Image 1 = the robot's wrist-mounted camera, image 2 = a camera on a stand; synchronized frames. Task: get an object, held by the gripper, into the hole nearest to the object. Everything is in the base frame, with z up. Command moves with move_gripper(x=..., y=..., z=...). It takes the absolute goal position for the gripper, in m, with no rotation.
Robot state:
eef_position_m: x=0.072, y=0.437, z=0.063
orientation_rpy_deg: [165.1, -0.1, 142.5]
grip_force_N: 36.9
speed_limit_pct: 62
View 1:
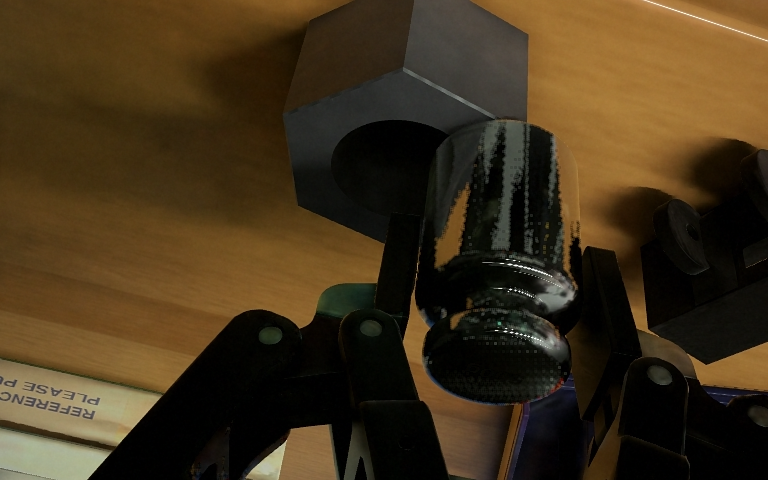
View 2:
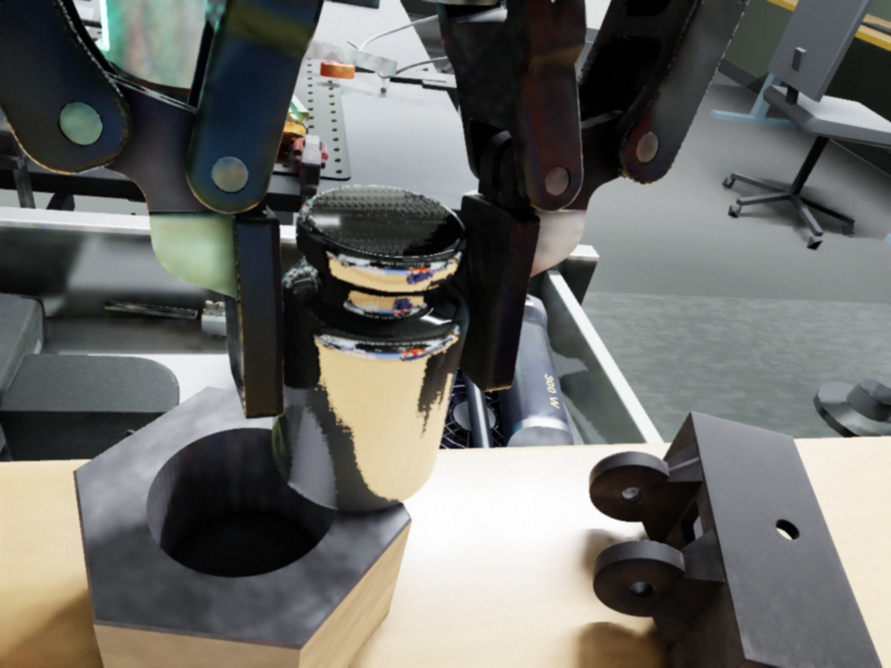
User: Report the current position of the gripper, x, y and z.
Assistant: x=0.072, y=0.437, z=0.063
